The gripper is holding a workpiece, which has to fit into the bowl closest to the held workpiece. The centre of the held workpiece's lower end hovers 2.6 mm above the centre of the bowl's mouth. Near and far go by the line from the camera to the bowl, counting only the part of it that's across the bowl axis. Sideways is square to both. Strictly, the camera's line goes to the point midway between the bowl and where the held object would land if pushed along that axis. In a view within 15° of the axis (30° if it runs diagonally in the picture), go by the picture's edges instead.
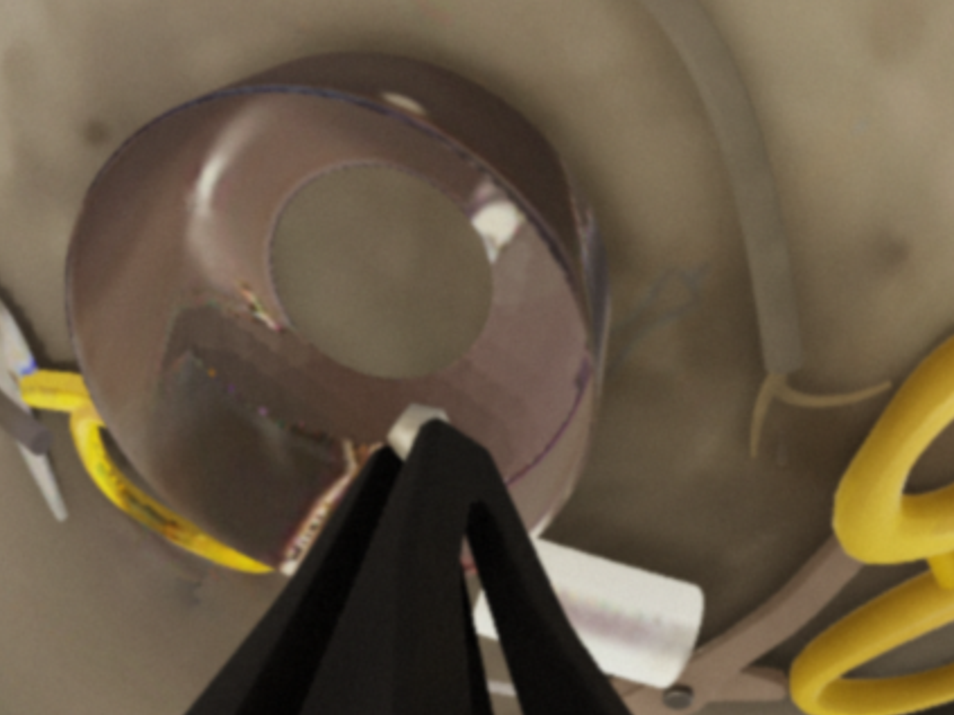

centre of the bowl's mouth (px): (301,378)
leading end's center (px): (425,428)
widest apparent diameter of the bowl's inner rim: 564 px
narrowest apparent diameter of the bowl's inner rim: 448 px
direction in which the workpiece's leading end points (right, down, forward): [0.34, -0.36, 0.87]
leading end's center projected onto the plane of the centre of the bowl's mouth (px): (429,420)
